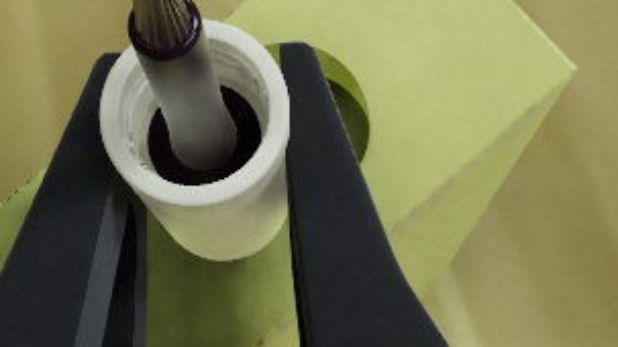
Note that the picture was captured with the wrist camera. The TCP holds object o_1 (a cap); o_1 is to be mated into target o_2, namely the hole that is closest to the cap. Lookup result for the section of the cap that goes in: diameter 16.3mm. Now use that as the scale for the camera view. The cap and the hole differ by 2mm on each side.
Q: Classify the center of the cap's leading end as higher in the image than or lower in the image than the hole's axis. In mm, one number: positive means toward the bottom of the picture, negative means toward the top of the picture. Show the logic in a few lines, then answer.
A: Leading end at x=224, y=192, hole at x=286, y=124
Gap along the axis ≈ 2.8 mm
Pushed straight in, it lands at x=227, y=195
Its miss has a component of 69.6 px toward the bottom of the picture
Scale that way ≈ 8.34 px/mm
Offset = 69.6 / 8.34 = 8.3 mm
So: 8.3
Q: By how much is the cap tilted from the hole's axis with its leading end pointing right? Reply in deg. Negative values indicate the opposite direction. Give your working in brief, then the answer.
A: Leading end at x=224, y=192
50 mm back along its center line: x=183, y=81
If it were straight, that would be at x=140, y=129
The difference has a component of 41.4 px right
At about 12.14 px/mm, that's 41.4 / 12.14 = 3.4 mm
Its back end leans asin(3.4 / 50) = 4° that way, so its leading end points left
So: -4
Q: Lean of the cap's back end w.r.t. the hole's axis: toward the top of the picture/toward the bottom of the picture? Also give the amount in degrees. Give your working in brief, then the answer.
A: Leading end at x=224, y=192
50 mm back along its center line: x=183, y=81
If it were straight, that would be at x=140, y=129
The difference has a component of 47.3 px toward the top of the picture
At about 12.32 px/mm, that's 47.3 / 12.32 = 3.8 mm
Its back end leans asin(3.8 / 50) = 4° that way, so its leading end points toward the bottom of the picture
So: 4° up
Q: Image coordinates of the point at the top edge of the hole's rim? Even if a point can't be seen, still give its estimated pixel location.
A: x=284, y=42
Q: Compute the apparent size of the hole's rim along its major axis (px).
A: 167
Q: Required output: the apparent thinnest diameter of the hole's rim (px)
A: 165
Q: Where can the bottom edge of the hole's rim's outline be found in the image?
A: x=287, y=209
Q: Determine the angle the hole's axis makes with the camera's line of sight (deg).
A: 10
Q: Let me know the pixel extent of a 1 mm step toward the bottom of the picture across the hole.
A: 8.2
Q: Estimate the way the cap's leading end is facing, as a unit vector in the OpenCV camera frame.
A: [0.07, 0.39, 0.92]
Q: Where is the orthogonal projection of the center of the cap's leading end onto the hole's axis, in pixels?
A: x=284, y=120
